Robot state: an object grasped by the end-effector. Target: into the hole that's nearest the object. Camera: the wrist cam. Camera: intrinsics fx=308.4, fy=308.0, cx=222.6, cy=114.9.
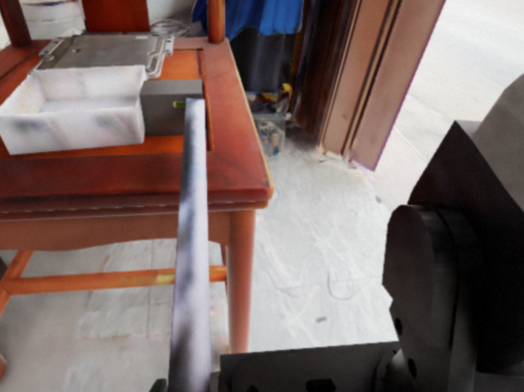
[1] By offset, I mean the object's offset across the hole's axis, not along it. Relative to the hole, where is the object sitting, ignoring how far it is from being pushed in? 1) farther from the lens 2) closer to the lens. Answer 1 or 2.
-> 2
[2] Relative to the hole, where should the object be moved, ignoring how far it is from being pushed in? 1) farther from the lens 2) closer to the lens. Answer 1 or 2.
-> 1
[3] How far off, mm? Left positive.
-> -10.2 mm
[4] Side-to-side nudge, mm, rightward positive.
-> -10.2 mm
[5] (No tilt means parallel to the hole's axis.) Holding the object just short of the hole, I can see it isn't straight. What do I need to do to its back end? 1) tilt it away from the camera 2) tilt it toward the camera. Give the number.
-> 2
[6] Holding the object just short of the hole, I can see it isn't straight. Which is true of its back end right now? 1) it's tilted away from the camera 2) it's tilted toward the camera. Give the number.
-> 1
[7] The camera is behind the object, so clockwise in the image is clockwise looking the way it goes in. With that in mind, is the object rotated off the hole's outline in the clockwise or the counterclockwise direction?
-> It's rotated off in the clockwise direction.
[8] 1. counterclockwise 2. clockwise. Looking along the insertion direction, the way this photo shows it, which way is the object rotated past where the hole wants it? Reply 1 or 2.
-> 2
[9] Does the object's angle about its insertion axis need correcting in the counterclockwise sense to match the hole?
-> Yes.
